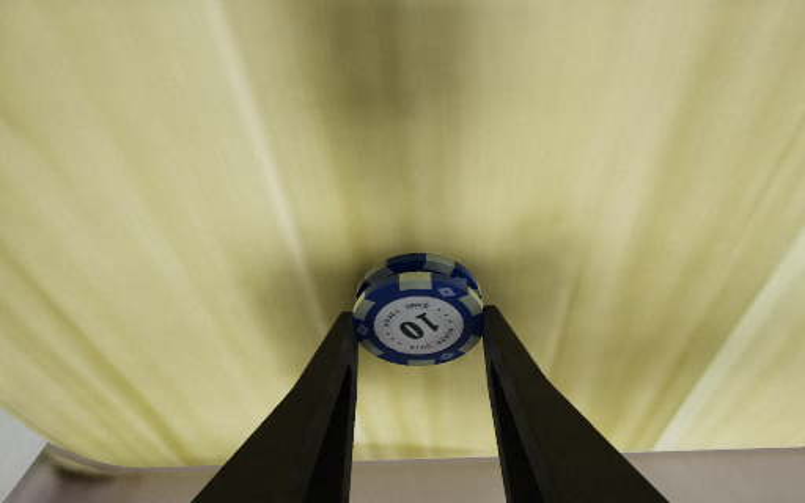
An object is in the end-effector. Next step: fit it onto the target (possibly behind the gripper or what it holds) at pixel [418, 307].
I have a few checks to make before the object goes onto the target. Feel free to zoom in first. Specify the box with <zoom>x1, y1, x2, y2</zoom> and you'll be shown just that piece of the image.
<zoom>300, 140, 550, 390</zoom>
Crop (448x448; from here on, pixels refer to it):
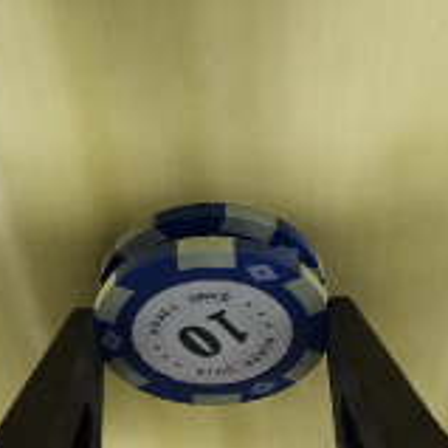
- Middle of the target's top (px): x=211, y=299
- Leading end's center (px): x=211, y=321
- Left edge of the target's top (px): x=98, y=301
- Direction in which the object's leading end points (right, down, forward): [0.01, -0.64, 0.77]
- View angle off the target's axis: 47.9°
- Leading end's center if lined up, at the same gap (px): x=212, y=324
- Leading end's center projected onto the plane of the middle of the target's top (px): x=211, y=297
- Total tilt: 0.4°
